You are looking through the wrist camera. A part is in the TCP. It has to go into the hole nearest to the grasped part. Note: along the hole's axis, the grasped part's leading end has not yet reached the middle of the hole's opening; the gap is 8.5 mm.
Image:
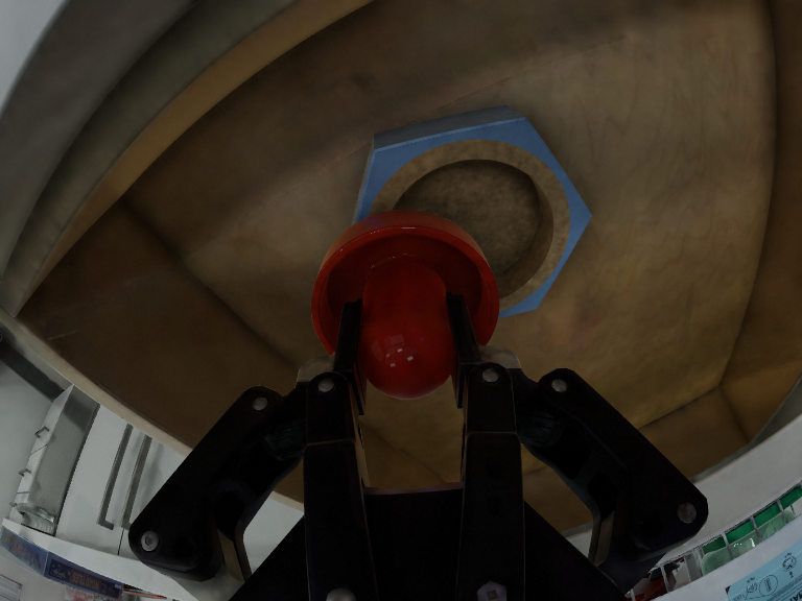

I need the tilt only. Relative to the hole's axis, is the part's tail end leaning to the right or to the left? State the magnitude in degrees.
0 deg
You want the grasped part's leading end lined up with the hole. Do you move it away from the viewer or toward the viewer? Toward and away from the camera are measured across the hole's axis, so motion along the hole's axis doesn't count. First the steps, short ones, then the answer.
Leading end at (404, 291), hole at (472, 242)
Gap along the axis ≈ 8.5 mm
Pushed straight in, it lands at (403, 279)
Its miss has a component of 19.8 px away from the viewer
Scale that way ≈ 1.86 px/mm
Offset = 19.8 / 1.86 = 10.6 mm
Answer: Toward
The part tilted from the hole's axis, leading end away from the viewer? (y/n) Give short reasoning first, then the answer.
If it were straight, the part would be seen about 40° from end-on
It's seen about 30° from end-on
Its tail end leans 40 - 30 = 10° toward the viewer, so its leading end points away from the viewer
Answer: Yes
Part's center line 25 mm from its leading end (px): (406, 325)
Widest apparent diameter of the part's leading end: 171 px
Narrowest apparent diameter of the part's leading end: 148 px
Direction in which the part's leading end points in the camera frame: [-0.02, -0.52, 0.85]
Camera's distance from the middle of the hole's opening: 16.0 cm
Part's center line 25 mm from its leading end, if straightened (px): (409, 333)
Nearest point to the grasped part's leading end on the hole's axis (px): (476, 253)
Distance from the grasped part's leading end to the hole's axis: 34.8 mm
